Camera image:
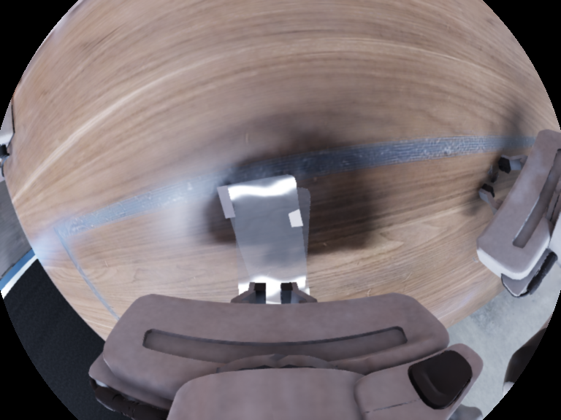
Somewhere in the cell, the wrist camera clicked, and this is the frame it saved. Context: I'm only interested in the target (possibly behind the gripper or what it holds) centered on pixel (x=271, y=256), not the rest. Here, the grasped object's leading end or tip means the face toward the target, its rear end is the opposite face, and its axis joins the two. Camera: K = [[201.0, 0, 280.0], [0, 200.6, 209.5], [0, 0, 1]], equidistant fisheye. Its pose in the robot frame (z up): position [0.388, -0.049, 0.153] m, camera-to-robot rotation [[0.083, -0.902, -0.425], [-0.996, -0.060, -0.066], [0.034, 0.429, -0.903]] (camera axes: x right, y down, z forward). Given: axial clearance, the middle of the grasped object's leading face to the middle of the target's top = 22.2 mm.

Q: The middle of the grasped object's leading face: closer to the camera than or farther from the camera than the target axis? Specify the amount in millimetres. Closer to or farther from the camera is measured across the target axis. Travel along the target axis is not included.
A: 4 mm farther

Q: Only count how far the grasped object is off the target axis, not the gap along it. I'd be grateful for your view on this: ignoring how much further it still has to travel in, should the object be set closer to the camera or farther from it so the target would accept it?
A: closer

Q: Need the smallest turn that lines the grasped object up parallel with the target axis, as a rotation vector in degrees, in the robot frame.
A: [1, -15, 0]

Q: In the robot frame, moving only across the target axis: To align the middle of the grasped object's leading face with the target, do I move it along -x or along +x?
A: +x

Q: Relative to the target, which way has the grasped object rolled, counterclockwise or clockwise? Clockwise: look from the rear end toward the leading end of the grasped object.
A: clockwise

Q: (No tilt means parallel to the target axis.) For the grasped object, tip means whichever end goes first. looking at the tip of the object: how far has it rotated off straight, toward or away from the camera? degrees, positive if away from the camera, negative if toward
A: +15°

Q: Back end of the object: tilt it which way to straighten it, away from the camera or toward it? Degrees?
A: Away from the camera, 15°

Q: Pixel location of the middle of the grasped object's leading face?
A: [271, 274]

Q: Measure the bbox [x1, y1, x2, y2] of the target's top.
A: [216, 172, 310, 306]

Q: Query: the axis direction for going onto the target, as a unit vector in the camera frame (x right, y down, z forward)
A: [-0.03, -0.43, 0.90]

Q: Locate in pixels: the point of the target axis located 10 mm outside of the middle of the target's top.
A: [271, 262]

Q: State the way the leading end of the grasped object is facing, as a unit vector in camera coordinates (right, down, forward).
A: [-0.04, -0.18, 0.98]

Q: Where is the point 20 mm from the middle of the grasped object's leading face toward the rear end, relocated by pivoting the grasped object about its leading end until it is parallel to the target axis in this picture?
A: [271, 291]

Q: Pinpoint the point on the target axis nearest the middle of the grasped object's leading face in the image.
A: [271, 271]

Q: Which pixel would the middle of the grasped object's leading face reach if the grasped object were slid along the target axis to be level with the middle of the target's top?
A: [271, 259]
